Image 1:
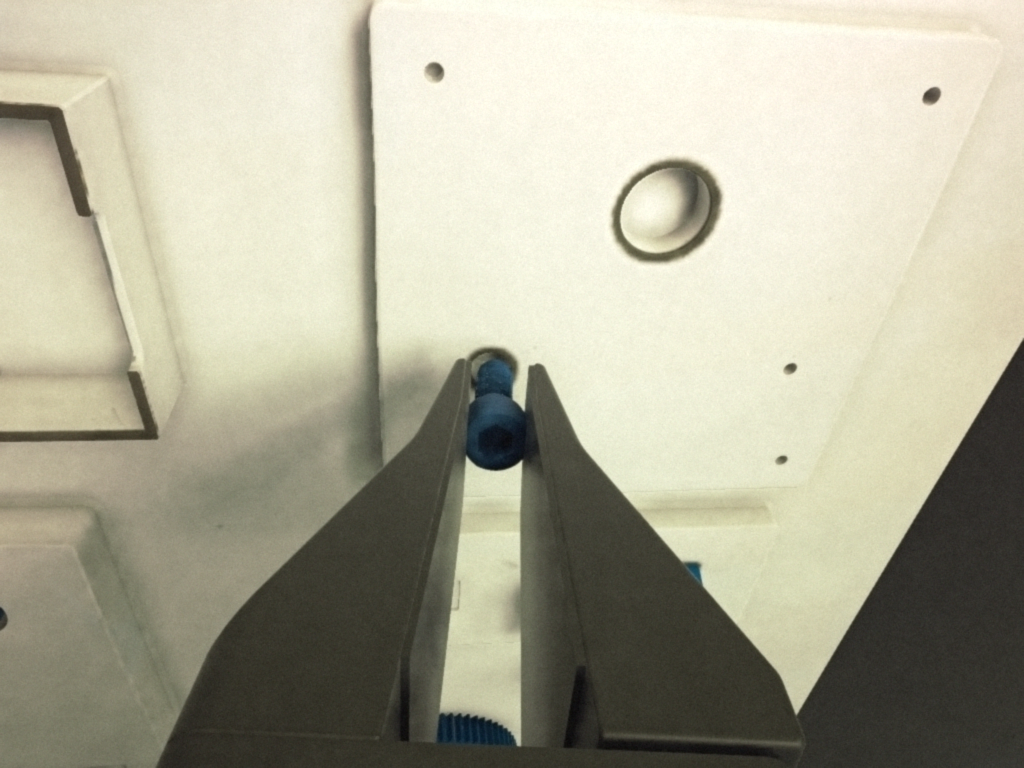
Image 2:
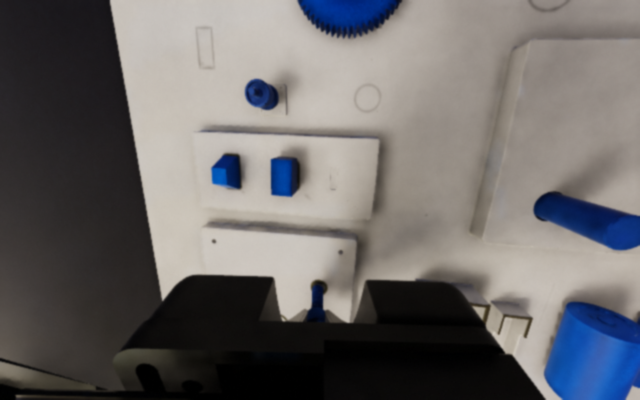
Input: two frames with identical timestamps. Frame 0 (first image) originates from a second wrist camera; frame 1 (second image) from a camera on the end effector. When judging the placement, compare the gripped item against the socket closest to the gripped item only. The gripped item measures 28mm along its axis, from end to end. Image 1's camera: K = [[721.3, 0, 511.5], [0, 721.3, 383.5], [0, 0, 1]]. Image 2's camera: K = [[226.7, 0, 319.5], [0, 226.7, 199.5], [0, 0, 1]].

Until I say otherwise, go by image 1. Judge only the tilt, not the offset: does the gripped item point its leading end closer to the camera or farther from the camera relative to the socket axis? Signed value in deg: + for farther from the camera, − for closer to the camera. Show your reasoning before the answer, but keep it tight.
Leading end at (494, 376)
20 mm back along its center line: (495, 422)
If it were straight, that would be at (504, 436)
The difference has a component of 14.3 px closer to the camera
At about 3.87 px/mm, that's 14.3 / 3.87 = 3.7 mm
Its tail end leans asin(3.7 / 20) = 11° that way, so its leading end points farther from the camera
Answer: 11
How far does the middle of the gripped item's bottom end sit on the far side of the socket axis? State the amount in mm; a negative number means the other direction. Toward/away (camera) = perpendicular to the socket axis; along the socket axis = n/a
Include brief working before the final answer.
Image 1: leading end at (494, 376), socket at (490, 370)
Image 2: leading end at (317, 288), socket at (319, 287)
Let g be the gap along the axis, d the offset away from image 1's camera, and s the offset to the right in image 1
s ≈ 0.7 mm
In image 1 it looks 1.3 mm out along the axis: 0.59 g + 0.8 d = 1.3
In image 2 it looks 0.8 mm out along the axis: 0.6 g - 0.76 d + 0.24 s = 0.8
Solving: g = 1.6 mm, d = 0.4 mm
Answer: 0.4
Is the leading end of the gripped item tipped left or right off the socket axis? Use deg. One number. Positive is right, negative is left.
4
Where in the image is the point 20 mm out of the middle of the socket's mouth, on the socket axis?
(499, 430)
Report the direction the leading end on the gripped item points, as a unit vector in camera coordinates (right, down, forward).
[-0.02, -0.46, 0.89]
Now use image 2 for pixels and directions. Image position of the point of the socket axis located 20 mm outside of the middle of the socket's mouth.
(315, 307)
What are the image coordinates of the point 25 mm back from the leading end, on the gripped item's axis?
(316, 320)
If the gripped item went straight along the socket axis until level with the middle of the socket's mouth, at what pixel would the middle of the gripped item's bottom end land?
(318, 287)
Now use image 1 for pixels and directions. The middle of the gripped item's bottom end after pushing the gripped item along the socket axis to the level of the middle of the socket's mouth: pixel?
(494, 371)
